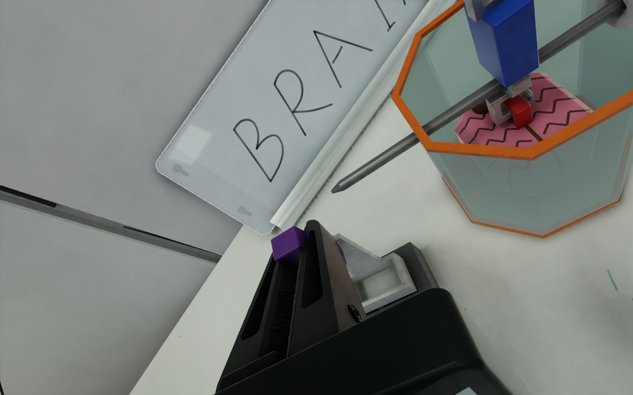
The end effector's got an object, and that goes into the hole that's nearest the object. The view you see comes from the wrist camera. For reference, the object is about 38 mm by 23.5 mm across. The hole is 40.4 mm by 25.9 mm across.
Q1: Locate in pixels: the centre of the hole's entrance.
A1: [383, 286]
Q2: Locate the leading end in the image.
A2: [384, 285]
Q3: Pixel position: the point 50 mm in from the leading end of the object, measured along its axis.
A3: [347, 270]
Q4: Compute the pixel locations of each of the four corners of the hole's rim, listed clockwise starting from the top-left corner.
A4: [352, 281], [401, 255], [418, 291], [364, 316]
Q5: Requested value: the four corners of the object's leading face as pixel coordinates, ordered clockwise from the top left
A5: [354, 281], [402, 257], [417, 290], [365, 313]
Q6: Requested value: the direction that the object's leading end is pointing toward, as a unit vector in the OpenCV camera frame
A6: [0.55, 0.37, 0.75]
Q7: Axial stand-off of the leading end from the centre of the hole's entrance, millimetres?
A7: 2.8 mm
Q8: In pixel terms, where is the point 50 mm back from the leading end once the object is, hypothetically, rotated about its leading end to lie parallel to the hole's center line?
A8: [346, 269]
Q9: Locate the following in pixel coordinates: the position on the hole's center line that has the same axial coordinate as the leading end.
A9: [381, 285]
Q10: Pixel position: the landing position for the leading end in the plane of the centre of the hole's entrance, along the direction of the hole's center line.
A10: [385, 286]
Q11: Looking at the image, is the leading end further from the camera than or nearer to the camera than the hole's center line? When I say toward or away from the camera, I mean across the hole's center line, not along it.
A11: Nearer
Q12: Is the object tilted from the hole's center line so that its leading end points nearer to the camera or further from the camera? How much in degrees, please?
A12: Further, 1°
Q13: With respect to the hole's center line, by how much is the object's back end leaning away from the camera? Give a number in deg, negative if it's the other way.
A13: -1
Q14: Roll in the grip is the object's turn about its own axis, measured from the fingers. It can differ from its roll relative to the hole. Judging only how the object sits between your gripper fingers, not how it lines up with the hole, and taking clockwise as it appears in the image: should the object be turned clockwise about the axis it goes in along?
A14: No
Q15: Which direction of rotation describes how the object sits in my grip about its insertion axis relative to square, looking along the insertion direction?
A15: Clockwise
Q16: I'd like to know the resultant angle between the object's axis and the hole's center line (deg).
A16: 1°
